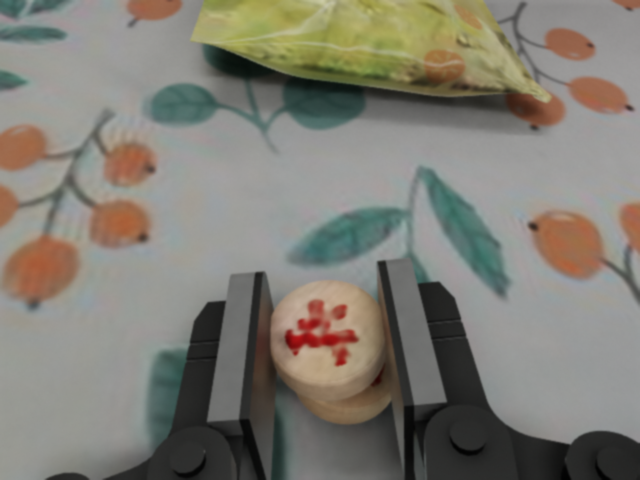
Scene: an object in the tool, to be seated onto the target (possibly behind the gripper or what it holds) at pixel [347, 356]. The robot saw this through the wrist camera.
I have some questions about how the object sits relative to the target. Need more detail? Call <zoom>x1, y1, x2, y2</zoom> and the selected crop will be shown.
<zoom>230, 230, 470, 470</zoom>
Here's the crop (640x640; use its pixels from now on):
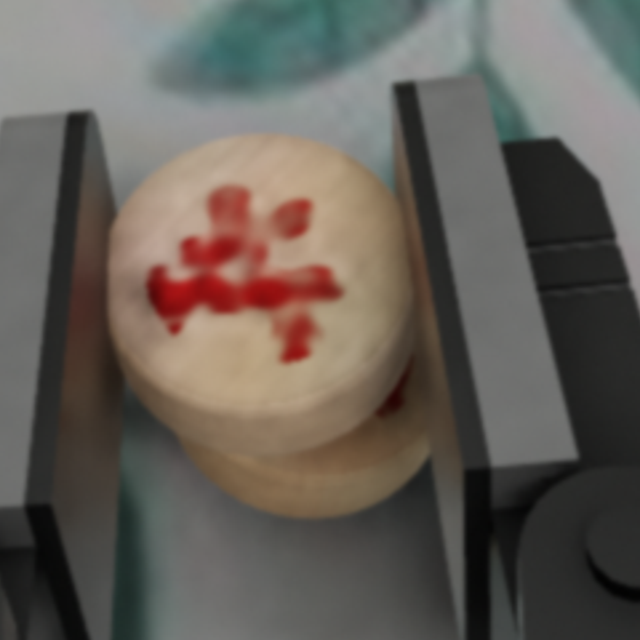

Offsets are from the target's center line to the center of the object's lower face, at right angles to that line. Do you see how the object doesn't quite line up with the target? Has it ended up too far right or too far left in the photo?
It's ended up too far left.

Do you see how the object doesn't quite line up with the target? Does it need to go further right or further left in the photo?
It needs to go further right.

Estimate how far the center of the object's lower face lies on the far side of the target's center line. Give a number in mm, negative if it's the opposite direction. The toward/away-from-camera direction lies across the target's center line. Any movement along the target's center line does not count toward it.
-1.3

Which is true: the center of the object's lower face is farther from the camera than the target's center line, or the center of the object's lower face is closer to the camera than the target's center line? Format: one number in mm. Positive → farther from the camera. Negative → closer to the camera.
-1.3

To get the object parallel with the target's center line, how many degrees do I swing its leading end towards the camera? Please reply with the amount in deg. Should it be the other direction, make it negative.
2

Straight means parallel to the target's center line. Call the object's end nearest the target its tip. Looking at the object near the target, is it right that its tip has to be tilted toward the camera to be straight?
Yes

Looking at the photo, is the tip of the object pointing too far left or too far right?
It's pointing too far right.

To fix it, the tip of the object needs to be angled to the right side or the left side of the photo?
It needs to be angled to the left side.
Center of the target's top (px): (313, 336)
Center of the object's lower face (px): (266, 317)
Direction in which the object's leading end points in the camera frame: [0.09, 0.62, 0.78]
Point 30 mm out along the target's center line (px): (355, 129)
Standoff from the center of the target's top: 4.1 mm
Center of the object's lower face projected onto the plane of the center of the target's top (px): (262, 341)
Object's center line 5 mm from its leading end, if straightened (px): (270, 287)
